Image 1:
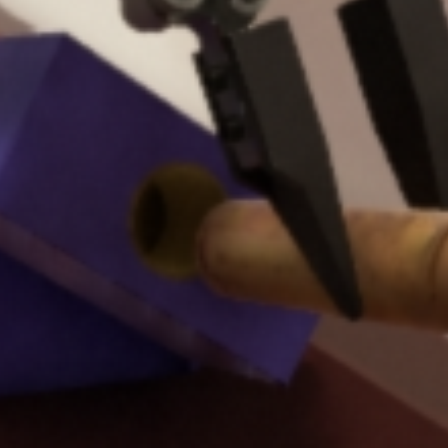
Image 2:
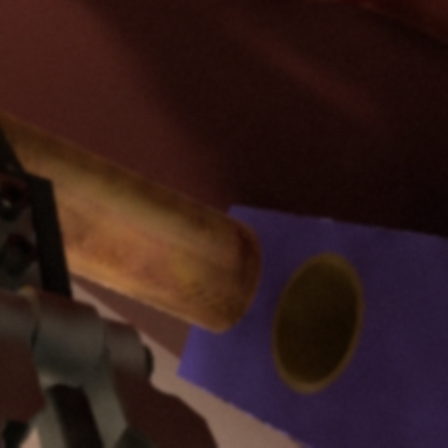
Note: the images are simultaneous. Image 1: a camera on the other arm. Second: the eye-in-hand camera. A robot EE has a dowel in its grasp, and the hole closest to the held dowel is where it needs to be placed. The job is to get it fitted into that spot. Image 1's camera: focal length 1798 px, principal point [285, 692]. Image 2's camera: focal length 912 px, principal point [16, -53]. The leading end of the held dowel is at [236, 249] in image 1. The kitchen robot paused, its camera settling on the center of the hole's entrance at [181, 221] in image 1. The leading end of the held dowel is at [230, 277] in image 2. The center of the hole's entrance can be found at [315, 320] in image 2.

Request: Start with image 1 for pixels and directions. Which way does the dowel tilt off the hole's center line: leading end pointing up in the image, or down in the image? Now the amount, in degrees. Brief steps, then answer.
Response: Leading end at [236, 249]
50 mm back along its center line: [340, 261]
If it were straight, that would be at [341, 264]
The difference has a component of 2.9 px up in the image
At about 4.74 px/mm, that's 2.9 / 4.74 = 0.6 mm
Its rear end leans asin(0.6 / 50) = 1° that way, so its leading end points down in the image
Answer: 1° down

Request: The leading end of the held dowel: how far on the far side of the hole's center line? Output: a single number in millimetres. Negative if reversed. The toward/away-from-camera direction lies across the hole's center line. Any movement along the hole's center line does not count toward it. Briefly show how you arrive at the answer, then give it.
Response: Image 1: leading end at [236, 249], hole at [181, 221]
Image 2: leading end at [230, 277], hole at [315, 320]
Let g be the gap along the axis, d the offset away from image 1's camera, and s the offset downward in image 1
s ≈ 4.8 mm
In image 1 it looks 13.8 mm out along the axis: 0.43 g + 0.9 d - 0.01 s = 13.8
In image 2 it looks 18.3 mm out along the axis: 0.81 g + 0.52 d + 0.26 s = 18.3
Solving: g = 16.1 mm, d = 7.7 mm
Answer: +7.7

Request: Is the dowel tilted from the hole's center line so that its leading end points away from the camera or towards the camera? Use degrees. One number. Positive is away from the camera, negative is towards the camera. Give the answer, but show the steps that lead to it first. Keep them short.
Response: If it were straight, the dowel would be seen about 27° from end-on
It's seen about 27° from end-on
Its rear end leans 27 - 27 = 0°
Answer: 0
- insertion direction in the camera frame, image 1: [-0.48, -0.27, 0.84]
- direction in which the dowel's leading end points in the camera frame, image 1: [-0.47, -0.26, 0.84]
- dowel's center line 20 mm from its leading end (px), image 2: [151, 242]
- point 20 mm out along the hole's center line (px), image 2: [235, 284]
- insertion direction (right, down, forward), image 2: [0.87, 0.45, 0.19]
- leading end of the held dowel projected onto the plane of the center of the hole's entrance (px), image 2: [292, 305]
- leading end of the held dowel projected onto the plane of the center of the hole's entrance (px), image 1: [207, 245]

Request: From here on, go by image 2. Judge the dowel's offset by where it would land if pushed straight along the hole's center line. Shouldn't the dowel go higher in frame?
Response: No

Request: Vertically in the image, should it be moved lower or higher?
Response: Lower
